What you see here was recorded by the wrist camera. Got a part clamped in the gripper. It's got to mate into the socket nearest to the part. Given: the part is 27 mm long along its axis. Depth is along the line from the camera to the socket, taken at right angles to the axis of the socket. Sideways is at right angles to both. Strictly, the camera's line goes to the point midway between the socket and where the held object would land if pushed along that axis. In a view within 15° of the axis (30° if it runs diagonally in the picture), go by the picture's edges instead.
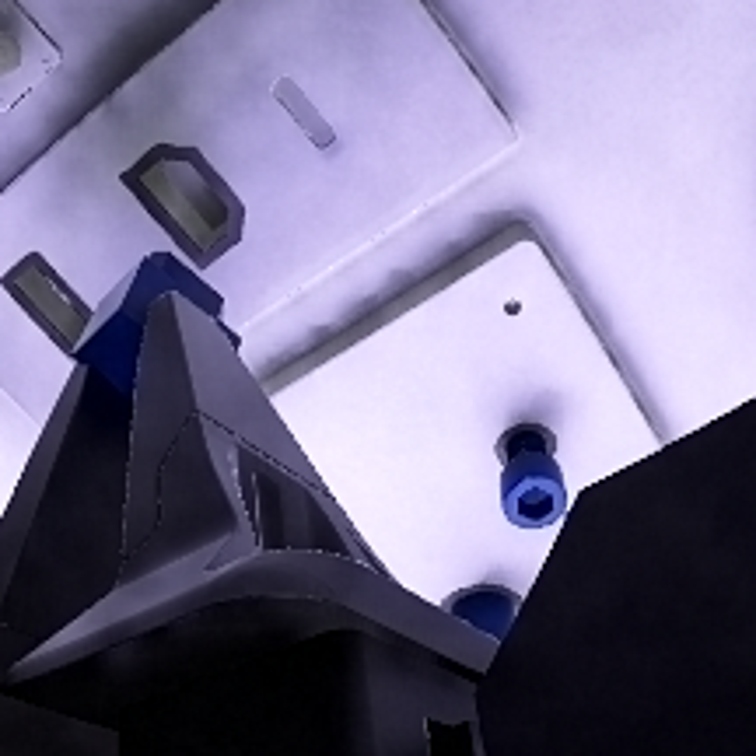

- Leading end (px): [182, 288]
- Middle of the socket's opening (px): [188, 201]
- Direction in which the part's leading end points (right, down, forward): [0.19, -0.56, 0.81]
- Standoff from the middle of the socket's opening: 14.7 mm
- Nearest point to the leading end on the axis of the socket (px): [169, 230]
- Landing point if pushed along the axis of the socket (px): [199, 255]
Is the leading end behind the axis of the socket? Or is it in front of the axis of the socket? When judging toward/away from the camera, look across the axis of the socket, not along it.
Behind
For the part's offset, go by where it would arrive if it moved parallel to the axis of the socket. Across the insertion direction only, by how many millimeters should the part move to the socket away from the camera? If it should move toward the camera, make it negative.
-8.6 mm
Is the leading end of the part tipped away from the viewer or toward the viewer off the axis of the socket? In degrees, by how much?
2.9 degrees toward
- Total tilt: 4.3 degrees
